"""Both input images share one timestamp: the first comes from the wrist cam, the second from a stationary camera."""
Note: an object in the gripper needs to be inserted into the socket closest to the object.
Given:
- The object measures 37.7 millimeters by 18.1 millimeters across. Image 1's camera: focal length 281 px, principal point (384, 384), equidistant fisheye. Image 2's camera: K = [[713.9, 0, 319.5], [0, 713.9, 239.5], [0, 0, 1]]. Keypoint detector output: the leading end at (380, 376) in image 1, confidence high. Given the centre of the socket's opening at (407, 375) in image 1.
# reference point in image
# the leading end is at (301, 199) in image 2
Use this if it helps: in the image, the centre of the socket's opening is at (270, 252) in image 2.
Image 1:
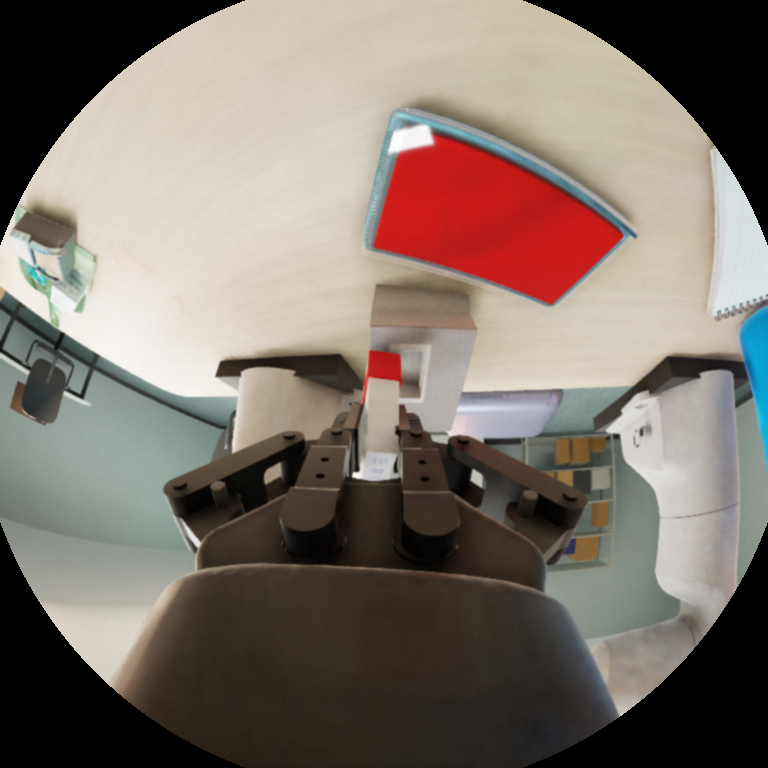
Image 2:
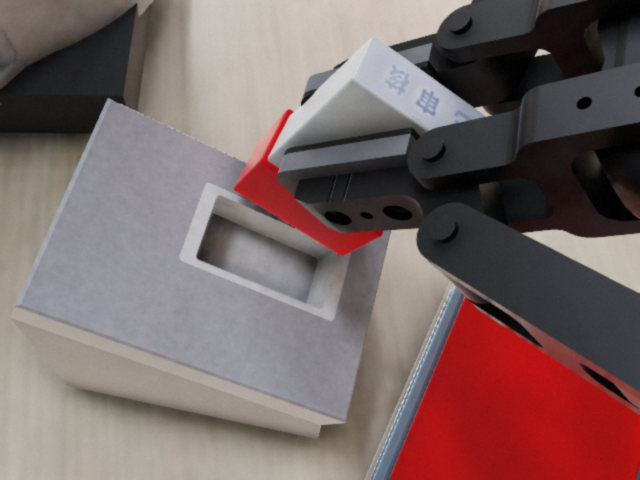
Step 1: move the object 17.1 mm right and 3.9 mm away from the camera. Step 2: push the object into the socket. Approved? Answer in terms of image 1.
No. Twist the object 8.5° counterclockwise, as seen from its tail end. Then make that move, and slide it straight in.
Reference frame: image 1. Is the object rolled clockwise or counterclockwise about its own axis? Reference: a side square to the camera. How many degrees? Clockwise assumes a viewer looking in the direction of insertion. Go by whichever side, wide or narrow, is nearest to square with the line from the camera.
clockwise, 7.3°
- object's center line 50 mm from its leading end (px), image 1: (377, 444)
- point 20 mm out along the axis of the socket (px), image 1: (410, 398)
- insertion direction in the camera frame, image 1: [0.00, -0.67, 0.74]
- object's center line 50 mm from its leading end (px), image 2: (390, 129)
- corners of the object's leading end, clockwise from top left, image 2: (258, 140), (364, 208), (343, 257), (232, 189)
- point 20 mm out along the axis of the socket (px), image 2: (300, 234)
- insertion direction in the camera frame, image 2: [-0.44, 0.26, 0.86]
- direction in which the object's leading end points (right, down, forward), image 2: [-0.43, 0.27, 0.86]
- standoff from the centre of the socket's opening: 4.2 mm
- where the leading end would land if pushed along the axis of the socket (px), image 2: (295, 203)
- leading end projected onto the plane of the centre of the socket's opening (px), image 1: (380, 372)
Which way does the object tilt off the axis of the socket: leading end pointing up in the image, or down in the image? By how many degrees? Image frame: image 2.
down, 0.6°
